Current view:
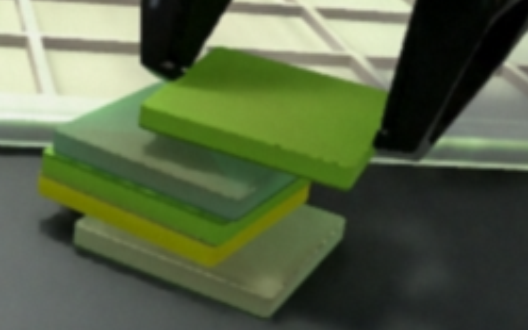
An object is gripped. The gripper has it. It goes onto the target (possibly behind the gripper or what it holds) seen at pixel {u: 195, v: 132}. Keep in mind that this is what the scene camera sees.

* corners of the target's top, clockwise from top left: x=50, y=128, x=161, y=78, x=334, y=136, x=239, y=200
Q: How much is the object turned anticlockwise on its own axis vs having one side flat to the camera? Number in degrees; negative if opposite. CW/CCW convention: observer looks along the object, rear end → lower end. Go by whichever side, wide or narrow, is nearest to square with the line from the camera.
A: -14
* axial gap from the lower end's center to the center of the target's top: 2.9 mm
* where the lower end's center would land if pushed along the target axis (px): x=270, y=143
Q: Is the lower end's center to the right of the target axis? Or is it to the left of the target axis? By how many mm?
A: right, 9.5 mm
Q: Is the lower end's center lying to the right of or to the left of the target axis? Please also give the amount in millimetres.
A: right, 9.5 mm
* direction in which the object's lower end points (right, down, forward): [-0.10, 0.93, 0.36]
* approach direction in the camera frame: [-0.10, 0.94, 0.33]
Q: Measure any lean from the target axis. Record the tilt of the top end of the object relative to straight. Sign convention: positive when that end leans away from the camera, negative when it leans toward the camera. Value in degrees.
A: -2°
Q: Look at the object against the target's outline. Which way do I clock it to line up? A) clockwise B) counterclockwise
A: A
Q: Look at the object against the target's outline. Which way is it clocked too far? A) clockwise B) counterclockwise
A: B
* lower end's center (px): x=273, y=122
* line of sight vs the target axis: 68°
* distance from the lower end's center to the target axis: 9.5 mm
